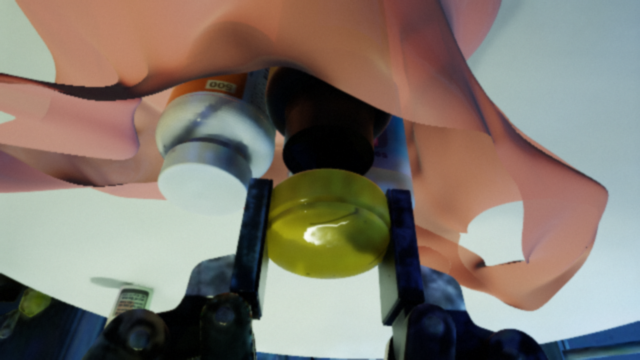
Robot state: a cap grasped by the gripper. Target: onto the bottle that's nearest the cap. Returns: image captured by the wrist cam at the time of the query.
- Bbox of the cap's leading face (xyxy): [266, 168, 387, 244]
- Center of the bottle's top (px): (328, 157)
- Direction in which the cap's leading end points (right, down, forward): [0.02, -0.73, 0.68]
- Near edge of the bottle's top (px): (329, 124)
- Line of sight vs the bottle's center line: 49°
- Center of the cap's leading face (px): (327, 210)
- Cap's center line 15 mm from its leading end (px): (326, 249)
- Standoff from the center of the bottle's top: 17 mm
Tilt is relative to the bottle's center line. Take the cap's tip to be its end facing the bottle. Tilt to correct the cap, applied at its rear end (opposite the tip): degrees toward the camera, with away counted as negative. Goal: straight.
-5°
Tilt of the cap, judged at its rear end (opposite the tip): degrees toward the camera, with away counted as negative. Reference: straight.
5°
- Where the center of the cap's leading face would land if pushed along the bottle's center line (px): (328, 170)
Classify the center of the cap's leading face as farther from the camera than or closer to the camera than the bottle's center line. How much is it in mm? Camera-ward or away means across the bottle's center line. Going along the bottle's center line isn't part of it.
Farther, 7 mm
